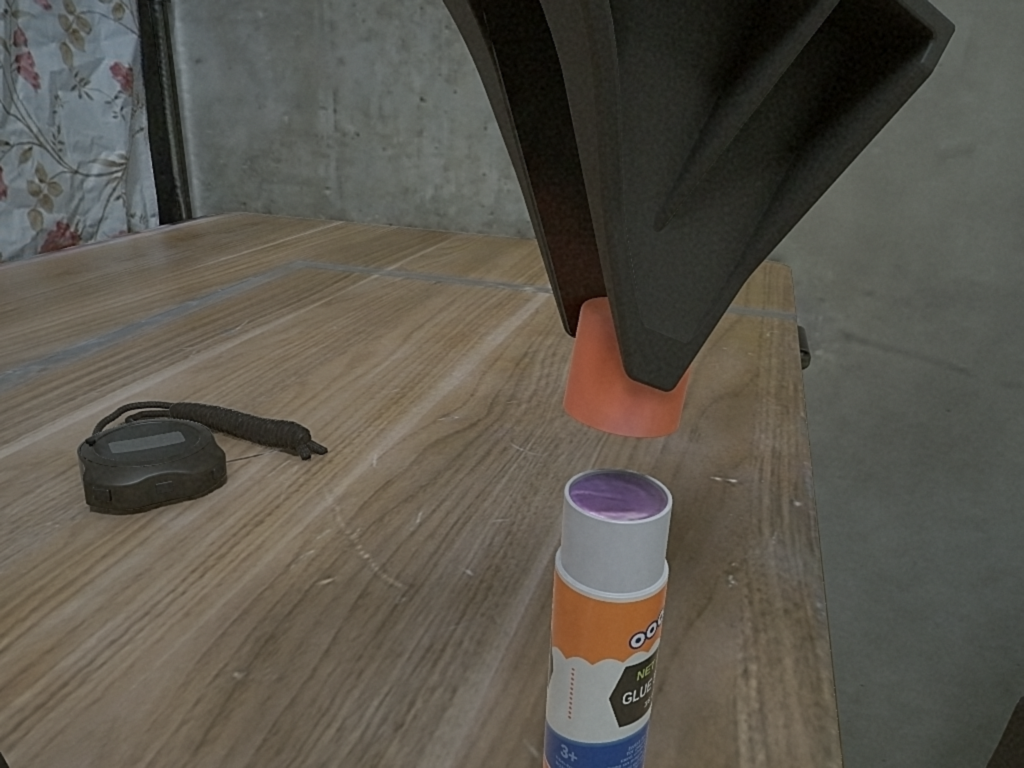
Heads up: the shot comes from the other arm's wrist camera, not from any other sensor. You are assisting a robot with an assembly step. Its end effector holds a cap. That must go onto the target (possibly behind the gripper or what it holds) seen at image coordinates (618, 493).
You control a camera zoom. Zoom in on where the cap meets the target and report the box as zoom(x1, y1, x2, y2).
zoom(530, 320, 740, 530)
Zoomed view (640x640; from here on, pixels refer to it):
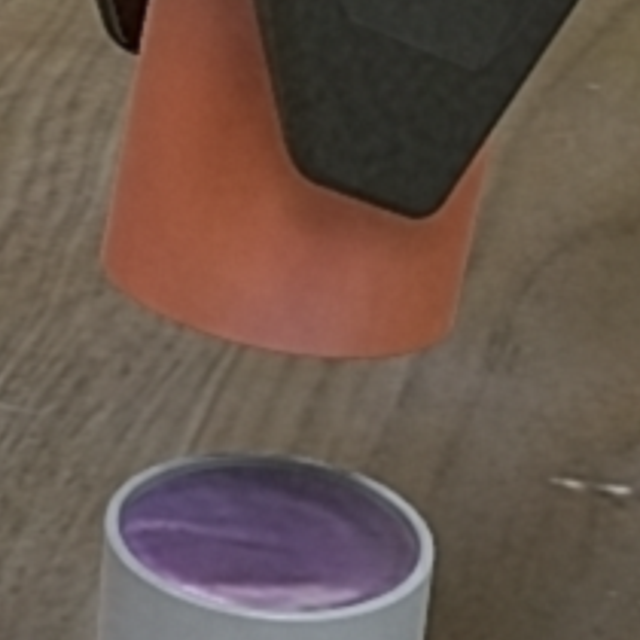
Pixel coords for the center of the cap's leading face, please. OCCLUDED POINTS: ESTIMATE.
[275, 285]
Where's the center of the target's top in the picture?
[268, 528]
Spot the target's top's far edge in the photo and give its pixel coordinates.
[275, 450]
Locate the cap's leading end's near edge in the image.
[270, 352]
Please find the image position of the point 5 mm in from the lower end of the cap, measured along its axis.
[287, 224]
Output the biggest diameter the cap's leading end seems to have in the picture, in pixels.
358 px
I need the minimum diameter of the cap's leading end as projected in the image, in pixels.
125 px
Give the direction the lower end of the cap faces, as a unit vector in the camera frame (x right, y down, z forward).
[-0.13, 0.93, 0.34]
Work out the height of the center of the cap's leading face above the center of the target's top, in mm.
16 mm
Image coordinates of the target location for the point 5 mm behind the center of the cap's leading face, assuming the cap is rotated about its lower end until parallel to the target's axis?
[281, 225]
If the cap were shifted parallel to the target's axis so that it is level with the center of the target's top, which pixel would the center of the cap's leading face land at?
[259, 464]
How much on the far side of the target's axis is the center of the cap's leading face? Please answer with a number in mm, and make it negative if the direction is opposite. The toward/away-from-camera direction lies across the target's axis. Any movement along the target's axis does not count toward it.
10
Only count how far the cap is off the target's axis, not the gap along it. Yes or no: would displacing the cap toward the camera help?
Yes
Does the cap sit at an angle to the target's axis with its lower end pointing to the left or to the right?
left
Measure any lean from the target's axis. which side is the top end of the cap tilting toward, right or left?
right
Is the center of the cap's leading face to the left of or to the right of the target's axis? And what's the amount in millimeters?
left, 1 mm
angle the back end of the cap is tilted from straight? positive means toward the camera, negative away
-3.3°
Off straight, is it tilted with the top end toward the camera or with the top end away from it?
Top away
